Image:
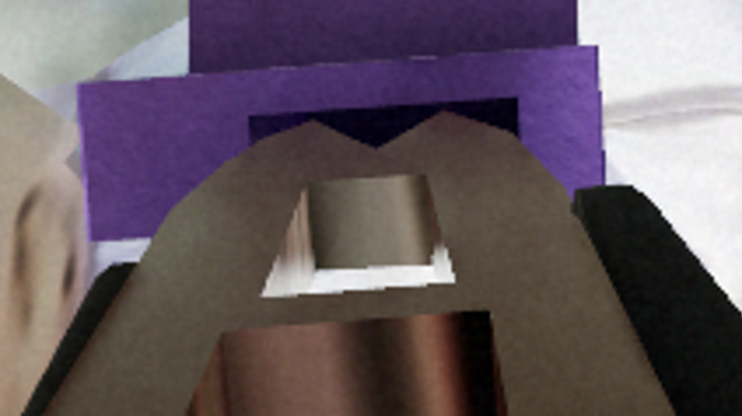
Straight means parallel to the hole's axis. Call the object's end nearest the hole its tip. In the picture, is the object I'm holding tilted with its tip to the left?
Yes
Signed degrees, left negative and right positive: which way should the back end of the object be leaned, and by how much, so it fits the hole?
-5°
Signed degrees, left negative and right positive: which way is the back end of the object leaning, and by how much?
+5°
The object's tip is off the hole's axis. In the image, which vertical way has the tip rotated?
Up
